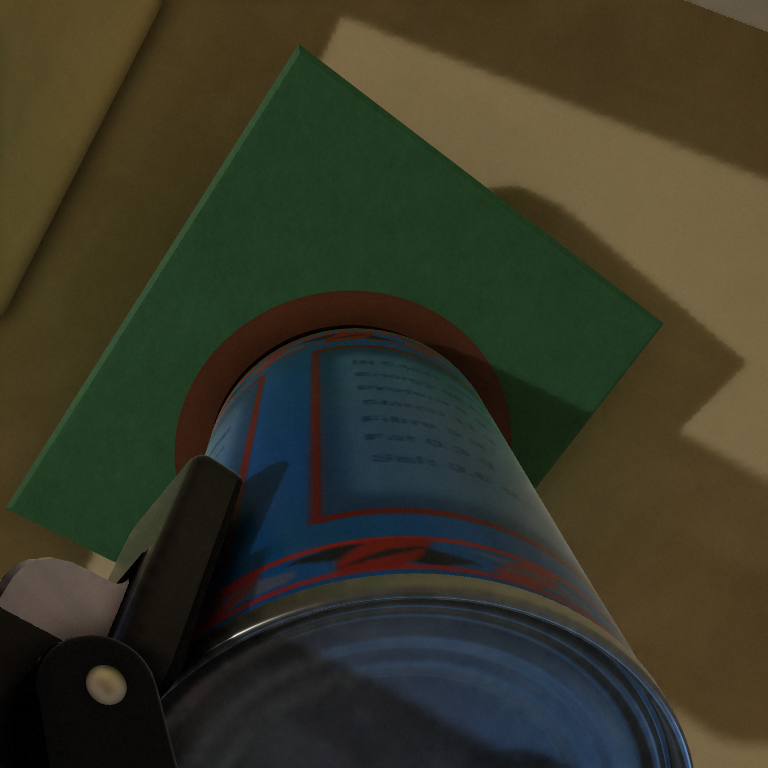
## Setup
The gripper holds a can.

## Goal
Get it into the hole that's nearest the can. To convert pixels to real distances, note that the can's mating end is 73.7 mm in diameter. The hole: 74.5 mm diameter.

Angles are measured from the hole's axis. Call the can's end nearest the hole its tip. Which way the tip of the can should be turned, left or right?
It should be turned to the left.

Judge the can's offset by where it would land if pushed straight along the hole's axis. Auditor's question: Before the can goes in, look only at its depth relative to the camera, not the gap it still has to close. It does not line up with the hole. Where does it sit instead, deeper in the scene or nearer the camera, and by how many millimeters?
Nearer the camera, 2.9 mm

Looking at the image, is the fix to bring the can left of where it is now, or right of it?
The fix is to bring it left.
